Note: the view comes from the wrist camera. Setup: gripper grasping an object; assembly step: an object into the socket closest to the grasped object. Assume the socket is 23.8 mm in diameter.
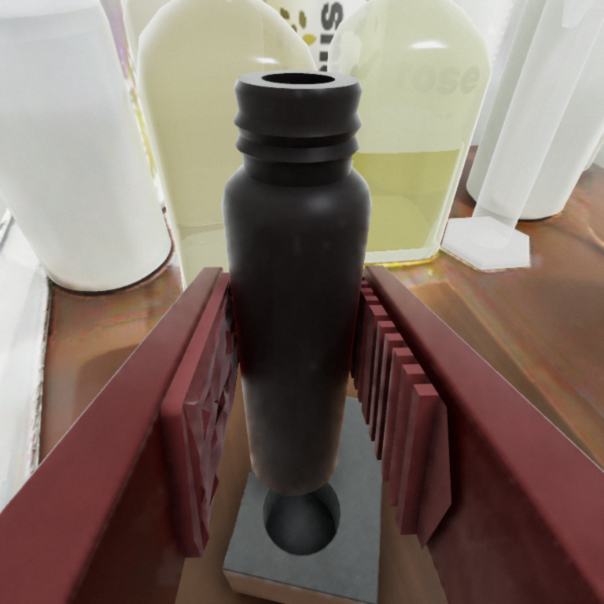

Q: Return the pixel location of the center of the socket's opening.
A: (301, 510)

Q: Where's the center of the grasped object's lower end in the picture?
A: (294, 454)

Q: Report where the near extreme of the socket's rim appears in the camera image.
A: (300, 555)

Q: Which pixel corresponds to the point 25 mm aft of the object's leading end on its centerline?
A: (294, 394)

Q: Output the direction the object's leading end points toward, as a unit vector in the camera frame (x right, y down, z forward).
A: [-0.02, 0.79, 0.61]

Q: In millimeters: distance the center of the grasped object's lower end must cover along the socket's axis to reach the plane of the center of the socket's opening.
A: 27 mm

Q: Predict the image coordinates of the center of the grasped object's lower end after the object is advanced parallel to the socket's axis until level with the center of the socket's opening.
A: (293, 493)

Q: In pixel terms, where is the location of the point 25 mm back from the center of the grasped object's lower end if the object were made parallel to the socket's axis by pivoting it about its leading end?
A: (294, 405)

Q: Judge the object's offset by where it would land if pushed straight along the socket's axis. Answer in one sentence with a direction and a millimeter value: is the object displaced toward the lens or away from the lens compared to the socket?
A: It is displaced 5 mm away from the lens.

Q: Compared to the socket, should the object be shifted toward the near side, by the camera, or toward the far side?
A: Toward the near side, 5 mm.

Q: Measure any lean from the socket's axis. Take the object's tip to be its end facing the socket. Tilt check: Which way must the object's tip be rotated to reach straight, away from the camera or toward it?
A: The tip must be rotated 7° away from the camera.
